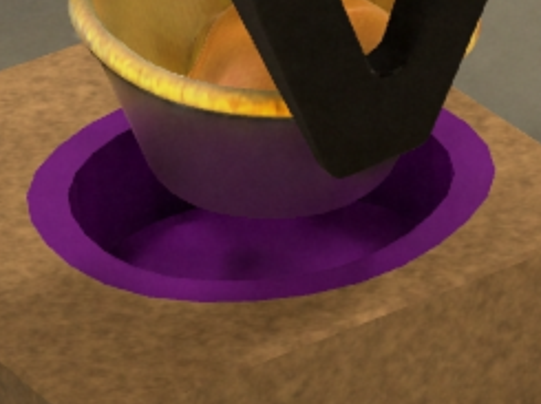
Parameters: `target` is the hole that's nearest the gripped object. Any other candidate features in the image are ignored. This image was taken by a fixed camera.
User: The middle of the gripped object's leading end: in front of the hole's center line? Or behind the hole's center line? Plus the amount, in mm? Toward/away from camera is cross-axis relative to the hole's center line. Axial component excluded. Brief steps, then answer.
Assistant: Leading end at (270, 163), hole at (261, 184)
Gap along the axis ≈ 2.8 mm
Pushed straight in, it lands at (272, 182)
Its miss has a component of 1.2 px away from the viewer
Scale that way ≈ 3.79 px/mm
Offset = 1.2 / 3.79 = 0.3 mm
=> 0.3 mm behind
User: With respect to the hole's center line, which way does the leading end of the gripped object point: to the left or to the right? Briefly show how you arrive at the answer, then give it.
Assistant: Leading end at (270, 163)
10 mm back along its center line: (272, 95)
If it were straight, that would be at (265, 94)
The difference has a component of 7.2 px to the right
At about 7.87 px/mm, that's 7.2 / 7.87 = 0.9 mm
Its top leans asin(0.9 / 10) = 5° that way, so its leading end points to the left
=> Left
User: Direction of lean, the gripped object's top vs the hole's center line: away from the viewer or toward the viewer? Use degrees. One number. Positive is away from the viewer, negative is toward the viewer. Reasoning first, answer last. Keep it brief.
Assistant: If it were straight, the gripped object would be seen about 61° from end-on
It's seen about 60° from end-on
Its top leans 61 - 60 = 1° toward the viewer, so its leading end points away from the viewer
=> -1
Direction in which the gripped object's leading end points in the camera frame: [-0.05, 0.88, 0.46]
